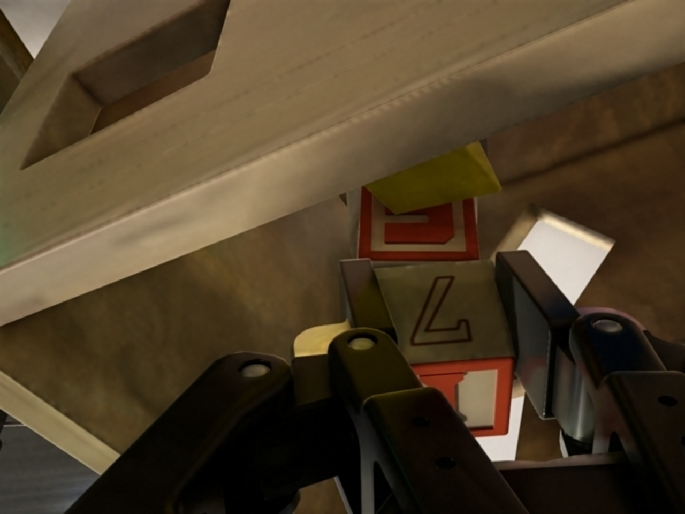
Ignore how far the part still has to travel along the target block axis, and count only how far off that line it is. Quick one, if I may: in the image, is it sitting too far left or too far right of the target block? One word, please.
right
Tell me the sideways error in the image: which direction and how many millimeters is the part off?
Right, 3.5 mm
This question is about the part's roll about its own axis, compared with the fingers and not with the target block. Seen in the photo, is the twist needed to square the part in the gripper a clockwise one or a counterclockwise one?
It's a clockwise twist.
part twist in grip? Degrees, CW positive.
-6°
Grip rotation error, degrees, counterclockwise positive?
+6°
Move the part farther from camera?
Yes
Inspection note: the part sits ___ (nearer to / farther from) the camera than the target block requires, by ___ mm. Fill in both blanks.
Nearer to, 2.1 mm
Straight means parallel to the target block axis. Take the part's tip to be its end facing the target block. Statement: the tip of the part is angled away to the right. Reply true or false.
false
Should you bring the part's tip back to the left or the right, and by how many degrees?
The right, 4°
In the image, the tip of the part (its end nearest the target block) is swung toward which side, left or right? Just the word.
left
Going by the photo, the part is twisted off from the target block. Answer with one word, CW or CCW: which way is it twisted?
CCW
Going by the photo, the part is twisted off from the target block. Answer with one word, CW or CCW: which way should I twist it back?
CW
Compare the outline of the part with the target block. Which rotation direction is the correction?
Clockwise
